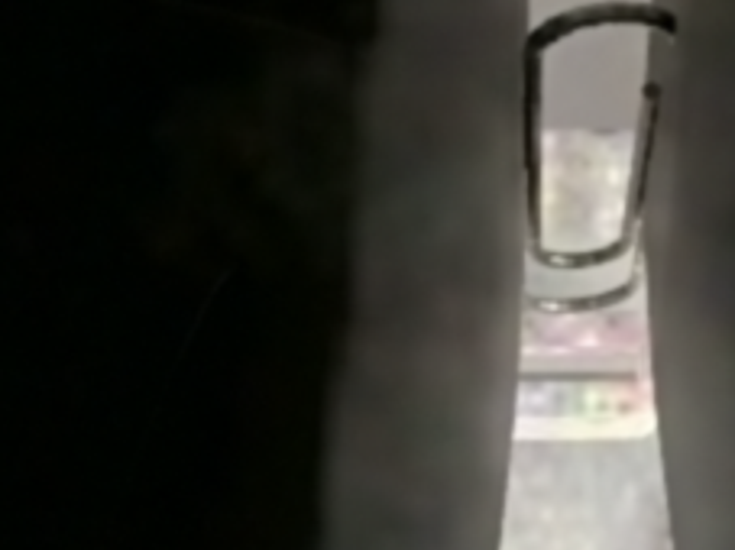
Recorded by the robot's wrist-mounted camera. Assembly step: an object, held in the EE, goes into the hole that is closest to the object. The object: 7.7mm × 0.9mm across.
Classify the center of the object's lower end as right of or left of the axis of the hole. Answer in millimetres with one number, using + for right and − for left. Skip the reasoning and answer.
0
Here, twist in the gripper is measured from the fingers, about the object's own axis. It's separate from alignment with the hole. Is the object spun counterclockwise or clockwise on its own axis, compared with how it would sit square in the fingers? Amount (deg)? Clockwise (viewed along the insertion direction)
Counterclockwise, 6°
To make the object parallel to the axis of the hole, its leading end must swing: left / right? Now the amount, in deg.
Right, 1°
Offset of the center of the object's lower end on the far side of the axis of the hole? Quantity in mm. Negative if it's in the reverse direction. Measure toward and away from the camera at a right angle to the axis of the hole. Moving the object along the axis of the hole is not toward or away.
0
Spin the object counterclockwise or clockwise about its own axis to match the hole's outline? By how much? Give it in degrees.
Clockwise, 6°
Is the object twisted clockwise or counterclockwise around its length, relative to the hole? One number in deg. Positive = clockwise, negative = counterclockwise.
-6
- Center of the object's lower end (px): (576, 307)
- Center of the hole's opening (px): (568, 362)
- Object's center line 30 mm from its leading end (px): (594, 69)
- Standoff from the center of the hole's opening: 10 mm
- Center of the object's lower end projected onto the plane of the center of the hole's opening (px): (575, 356)
